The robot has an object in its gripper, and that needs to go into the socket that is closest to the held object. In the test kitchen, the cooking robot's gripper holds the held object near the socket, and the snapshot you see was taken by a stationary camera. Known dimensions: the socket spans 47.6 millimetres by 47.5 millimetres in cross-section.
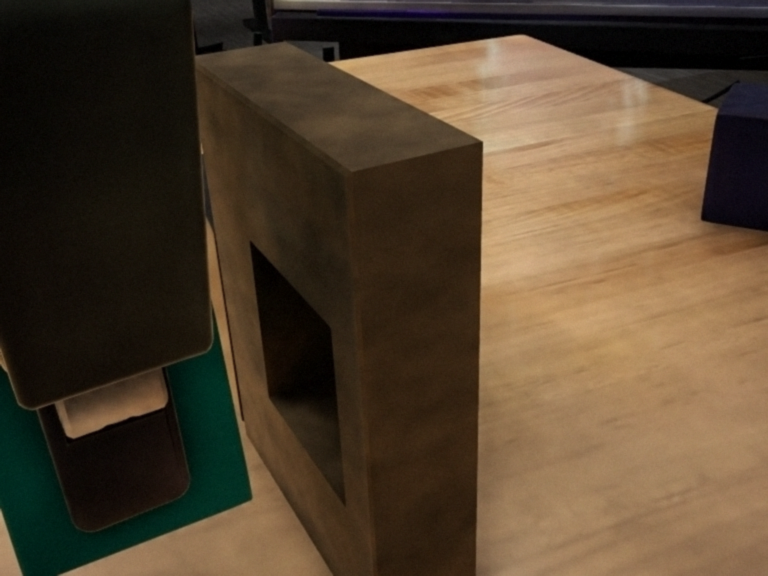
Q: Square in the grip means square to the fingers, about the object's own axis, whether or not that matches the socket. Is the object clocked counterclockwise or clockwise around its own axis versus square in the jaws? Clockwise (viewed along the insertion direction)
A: counterclockwise
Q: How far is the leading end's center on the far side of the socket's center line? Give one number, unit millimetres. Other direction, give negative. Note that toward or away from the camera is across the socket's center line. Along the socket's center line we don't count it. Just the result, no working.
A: -4.5
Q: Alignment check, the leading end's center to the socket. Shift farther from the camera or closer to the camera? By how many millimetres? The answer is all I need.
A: farther, 4.5 mm
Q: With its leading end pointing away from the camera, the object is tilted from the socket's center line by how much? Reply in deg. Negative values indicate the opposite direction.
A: 1
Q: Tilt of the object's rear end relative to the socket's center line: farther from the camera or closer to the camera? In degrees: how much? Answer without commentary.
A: closer, 1 degree
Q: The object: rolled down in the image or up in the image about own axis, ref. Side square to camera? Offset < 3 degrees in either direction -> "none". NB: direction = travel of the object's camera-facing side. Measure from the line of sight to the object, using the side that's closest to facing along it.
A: down
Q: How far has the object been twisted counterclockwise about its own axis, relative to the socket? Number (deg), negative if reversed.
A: 11
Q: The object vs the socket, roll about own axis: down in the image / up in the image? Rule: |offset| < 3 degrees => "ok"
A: up
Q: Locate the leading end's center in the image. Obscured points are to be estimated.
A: (201, 365)
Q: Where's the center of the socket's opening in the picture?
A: (295, 368)
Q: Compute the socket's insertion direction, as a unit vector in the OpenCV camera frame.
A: [0.88, -0.26, 0.39]
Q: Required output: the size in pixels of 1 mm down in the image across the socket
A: 4.4
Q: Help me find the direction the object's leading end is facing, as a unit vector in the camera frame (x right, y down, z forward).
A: [0.88, -0.26, 0.40]
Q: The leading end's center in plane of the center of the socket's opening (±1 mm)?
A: no
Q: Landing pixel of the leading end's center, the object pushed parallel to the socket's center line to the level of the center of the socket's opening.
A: (291, 337)
